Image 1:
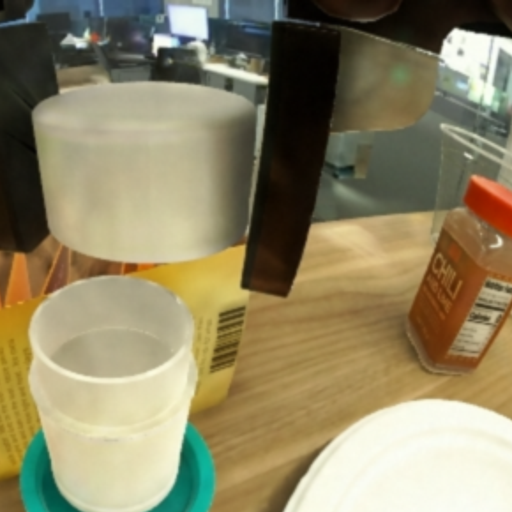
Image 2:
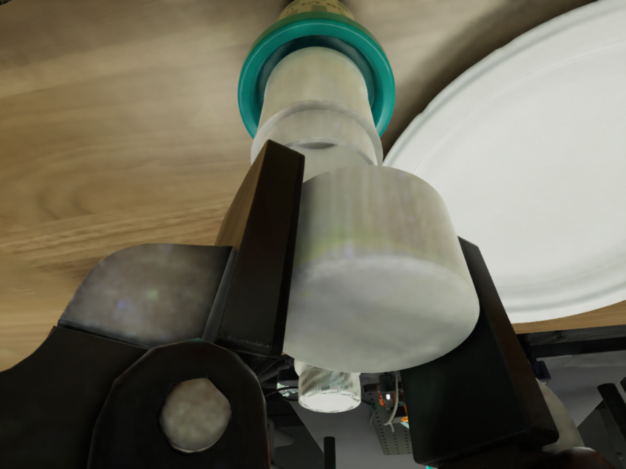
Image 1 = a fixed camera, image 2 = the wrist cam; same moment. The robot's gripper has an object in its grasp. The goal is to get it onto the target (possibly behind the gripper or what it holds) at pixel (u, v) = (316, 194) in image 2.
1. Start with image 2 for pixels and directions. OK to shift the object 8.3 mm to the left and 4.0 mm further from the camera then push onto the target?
Yes. It's already straight, so go ahead.
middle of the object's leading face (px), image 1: (147, 213)
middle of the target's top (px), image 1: (110, 320)
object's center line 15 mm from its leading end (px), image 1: (144, 126)
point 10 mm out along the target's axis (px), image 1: (107, 273)
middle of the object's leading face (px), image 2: (358, 236)
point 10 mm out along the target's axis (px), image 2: (316, 224)
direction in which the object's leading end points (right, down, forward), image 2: [0.02, -0.71, 0.70]
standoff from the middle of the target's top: 18.0 mm
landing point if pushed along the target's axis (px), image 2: (352, 178)
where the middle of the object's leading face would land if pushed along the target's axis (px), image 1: (147, 299)
